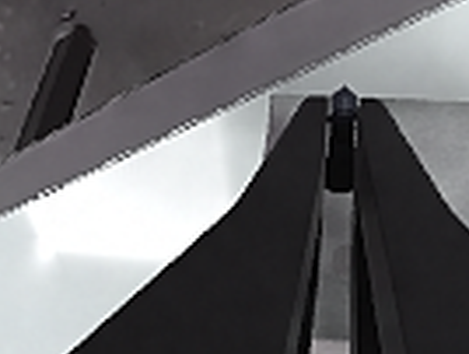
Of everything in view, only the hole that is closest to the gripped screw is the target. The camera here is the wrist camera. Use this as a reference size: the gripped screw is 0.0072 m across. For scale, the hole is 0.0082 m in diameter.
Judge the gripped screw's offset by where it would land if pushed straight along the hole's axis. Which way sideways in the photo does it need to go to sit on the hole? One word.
right
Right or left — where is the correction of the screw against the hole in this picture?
Right
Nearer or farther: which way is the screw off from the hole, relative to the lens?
Nearer
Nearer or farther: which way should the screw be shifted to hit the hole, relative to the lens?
Farther
